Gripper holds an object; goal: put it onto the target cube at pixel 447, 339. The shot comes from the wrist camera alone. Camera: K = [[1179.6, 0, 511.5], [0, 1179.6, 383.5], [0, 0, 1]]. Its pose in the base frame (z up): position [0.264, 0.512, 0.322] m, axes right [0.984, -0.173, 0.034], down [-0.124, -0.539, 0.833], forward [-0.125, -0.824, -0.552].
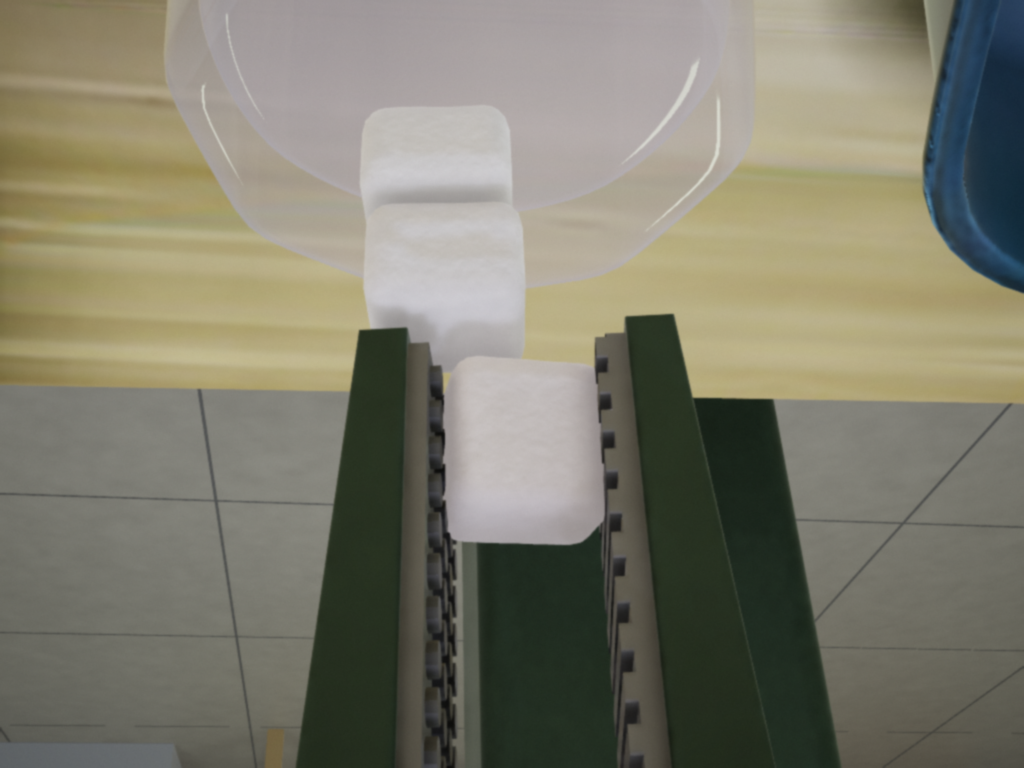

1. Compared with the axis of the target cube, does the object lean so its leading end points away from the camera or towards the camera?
towards

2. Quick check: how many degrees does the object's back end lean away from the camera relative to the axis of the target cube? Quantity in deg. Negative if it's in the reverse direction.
6.3

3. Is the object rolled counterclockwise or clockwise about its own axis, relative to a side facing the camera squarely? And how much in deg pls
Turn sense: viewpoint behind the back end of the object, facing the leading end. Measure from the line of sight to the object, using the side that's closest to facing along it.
clockwise, 12.9°

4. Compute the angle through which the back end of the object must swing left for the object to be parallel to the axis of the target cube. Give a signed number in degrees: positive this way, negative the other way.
0.0

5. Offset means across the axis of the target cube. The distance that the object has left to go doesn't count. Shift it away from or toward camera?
Toward

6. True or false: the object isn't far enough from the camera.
False

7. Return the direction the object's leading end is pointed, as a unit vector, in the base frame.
[0.02, 0.11, -0.99]

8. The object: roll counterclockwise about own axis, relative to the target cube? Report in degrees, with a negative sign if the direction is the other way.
-10.7

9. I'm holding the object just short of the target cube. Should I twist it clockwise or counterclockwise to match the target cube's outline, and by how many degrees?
Counterclockwise, 10.7 degrees.

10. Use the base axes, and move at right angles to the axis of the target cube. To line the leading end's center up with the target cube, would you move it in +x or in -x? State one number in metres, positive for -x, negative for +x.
0.0069

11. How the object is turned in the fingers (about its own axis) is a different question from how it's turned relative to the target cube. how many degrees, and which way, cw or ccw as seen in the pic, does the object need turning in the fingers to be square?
14.0° ccw

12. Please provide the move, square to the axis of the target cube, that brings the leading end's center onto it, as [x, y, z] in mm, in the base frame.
[-6.9, 4.0, 0.0]
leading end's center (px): [521, 379]
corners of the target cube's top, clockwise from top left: [367, 295], [521, 291], [519, 378], [380, 381]
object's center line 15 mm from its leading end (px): [526, 516]
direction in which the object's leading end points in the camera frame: [-0.03, -0.89, 0.46]
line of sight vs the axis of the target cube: 54.2°
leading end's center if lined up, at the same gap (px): [447, 366]
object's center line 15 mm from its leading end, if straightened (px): [527, 509]
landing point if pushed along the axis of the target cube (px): [519, 352]
